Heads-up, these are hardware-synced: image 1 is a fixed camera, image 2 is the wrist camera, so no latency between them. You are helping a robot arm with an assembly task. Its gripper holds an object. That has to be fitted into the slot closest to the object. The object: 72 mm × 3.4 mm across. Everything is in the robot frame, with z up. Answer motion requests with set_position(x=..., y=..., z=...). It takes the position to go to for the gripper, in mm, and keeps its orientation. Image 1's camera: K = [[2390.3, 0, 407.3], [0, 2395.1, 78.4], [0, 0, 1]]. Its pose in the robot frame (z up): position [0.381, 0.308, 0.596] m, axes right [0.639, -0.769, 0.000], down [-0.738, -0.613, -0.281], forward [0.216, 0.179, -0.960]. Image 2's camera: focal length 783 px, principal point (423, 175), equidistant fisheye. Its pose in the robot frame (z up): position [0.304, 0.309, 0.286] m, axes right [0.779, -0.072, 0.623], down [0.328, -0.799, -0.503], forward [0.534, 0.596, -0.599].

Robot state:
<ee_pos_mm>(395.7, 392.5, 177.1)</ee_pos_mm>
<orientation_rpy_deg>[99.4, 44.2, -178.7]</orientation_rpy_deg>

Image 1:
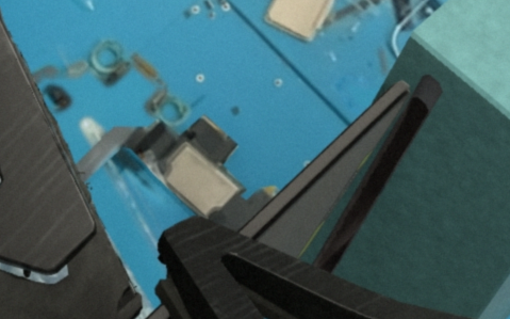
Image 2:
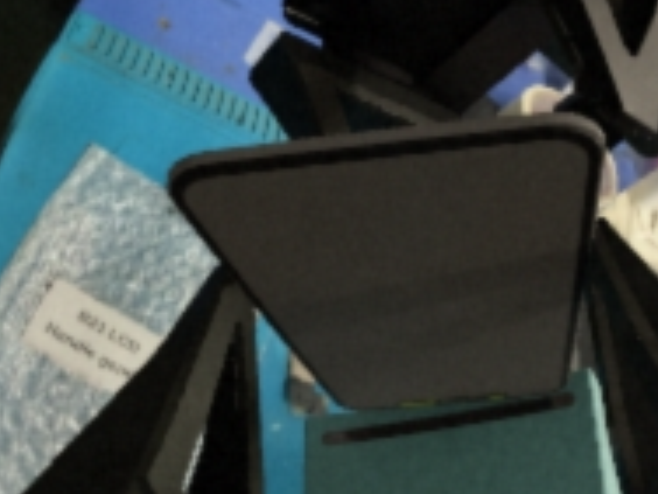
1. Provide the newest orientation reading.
[99.4, 44.2, -178.7]
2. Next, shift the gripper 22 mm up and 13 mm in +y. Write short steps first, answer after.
Now at (395.7, 392.5, 177.1)
Move by (0.0, 13.0, 22.0)
x: 395.7 + 0.0 = 395.7
y: 392.5 + 13.0 = 405.5
z: 177.1 + 22.0 = 199.1
Answer: set_position(x=395.7, y=405.5, z=199.1)
